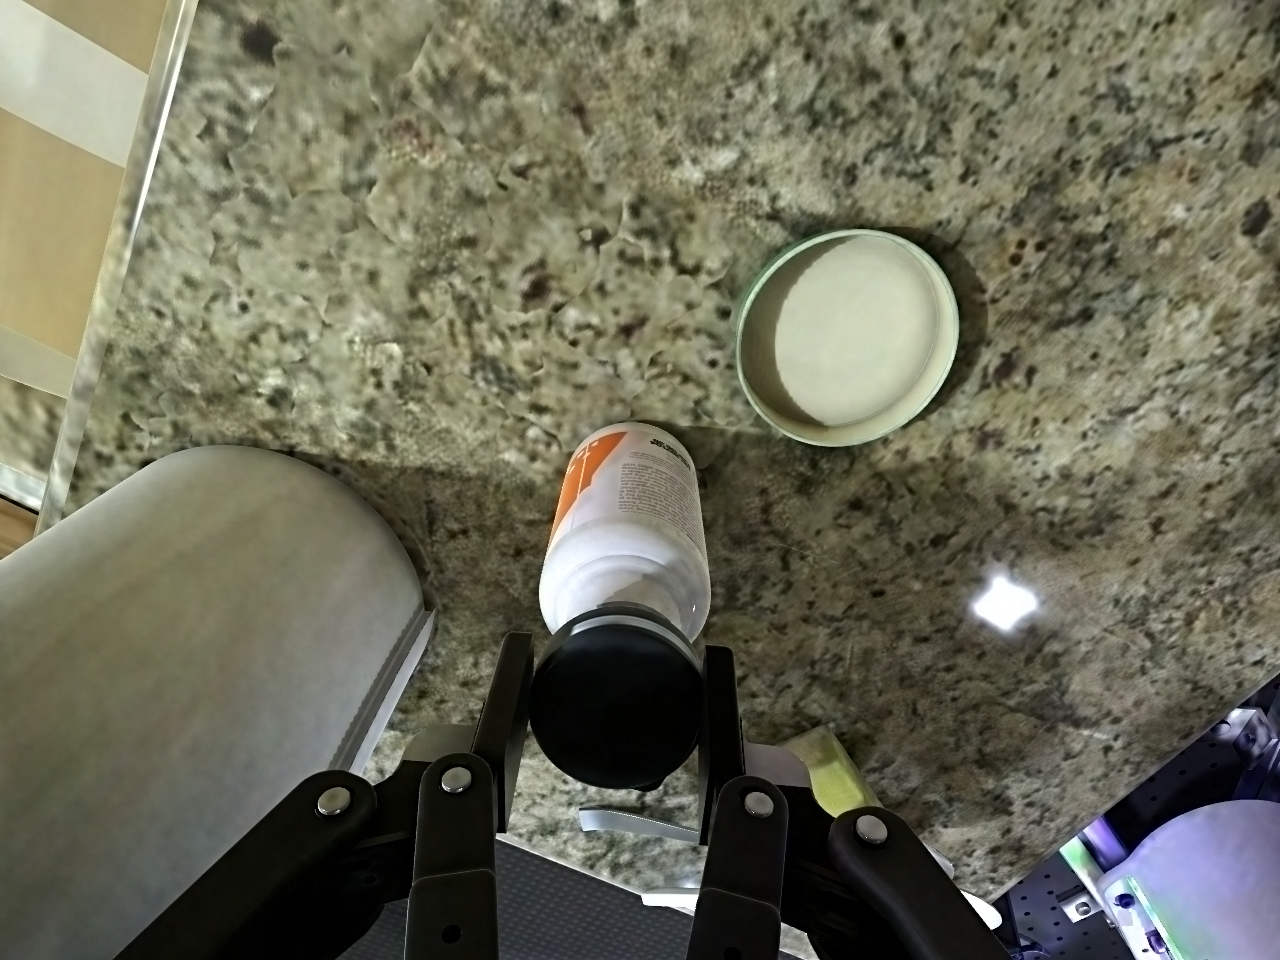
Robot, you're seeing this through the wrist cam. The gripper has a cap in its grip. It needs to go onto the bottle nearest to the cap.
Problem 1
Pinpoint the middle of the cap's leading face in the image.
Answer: [619, 682]

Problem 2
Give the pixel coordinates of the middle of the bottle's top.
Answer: [621, 650]

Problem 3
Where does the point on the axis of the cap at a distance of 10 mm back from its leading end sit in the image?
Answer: [617, 705]

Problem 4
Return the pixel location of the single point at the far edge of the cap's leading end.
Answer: [615, 756]

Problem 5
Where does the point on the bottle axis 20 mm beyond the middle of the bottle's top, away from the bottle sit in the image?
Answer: [618, 705]

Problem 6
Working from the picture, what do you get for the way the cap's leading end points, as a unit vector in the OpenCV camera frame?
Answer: [0.01, -0.24, 0.97]

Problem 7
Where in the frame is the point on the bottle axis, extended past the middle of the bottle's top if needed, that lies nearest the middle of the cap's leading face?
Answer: [619, 694]

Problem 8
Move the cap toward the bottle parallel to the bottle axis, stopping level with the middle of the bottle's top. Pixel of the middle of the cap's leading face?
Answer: [621, 639]

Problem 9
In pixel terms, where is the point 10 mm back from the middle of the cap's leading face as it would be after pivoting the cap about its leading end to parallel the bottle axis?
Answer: [617, 712]

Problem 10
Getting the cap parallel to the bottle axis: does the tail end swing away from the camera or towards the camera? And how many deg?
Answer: 12 degrees away

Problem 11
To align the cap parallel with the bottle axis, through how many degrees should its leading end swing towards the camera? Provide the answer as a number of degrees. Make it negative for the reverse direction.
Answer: 12

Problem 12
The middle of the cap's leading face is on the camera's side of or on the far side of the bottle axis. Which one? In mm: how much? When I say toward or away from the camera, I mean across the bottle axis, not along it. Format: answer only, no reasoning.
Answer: 4 mm to the camera's side
